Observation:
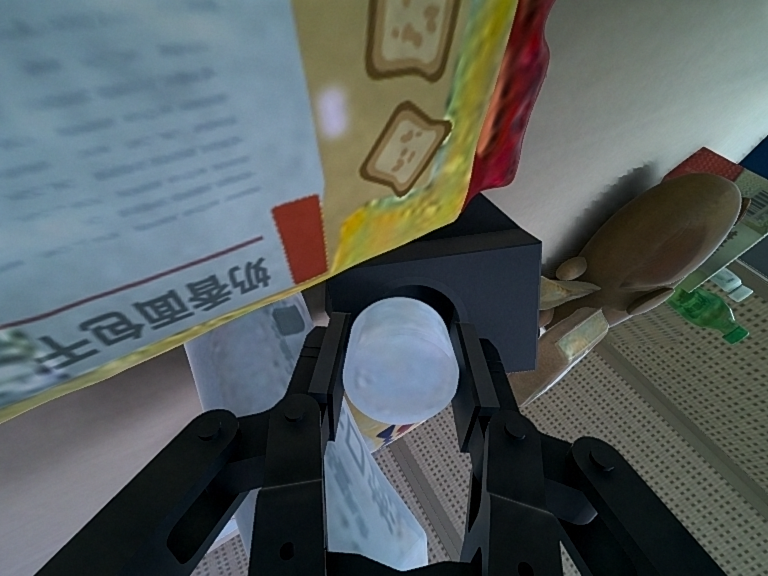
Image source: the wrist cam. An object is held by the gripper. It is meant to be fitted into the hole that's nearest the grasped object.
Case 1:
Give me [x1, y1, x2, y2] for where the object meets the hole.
[270, 220, 470, 420]
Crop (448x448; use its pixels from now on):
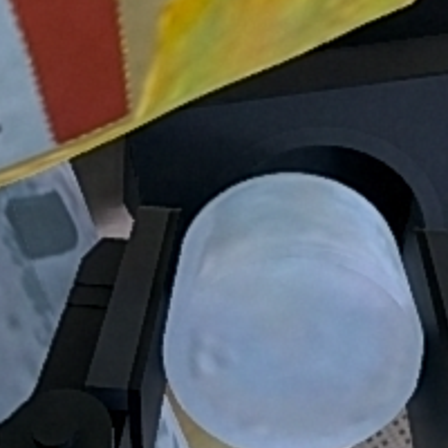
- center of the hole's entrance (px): (319, 243)
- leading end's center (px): (288, 268)
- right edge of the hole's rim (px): (426, 233)
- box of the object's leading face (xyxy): [179, 169, 397, 357]
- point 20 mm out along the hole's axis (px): (328, 307)
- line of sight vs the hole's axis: 31 deg
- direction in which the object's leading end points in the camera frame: [0.01, -0.40, 0.92]
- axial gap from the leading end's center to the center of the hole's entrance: 8.8 mm
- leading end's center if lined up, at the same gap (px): (323, 269)
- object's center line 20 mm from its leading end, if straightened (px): (292, 341)
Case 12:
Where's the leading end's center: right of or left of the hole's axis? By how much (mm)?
left, 6.0 mm
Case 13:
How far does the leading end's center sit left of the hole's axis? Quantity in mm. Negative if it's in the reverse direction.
6.0
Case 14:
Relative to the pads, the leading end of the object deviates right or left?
left
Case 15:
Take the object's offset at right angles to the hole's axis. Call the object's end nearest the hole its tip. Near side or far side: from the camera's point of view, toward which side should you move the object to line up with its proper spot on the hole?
Far side
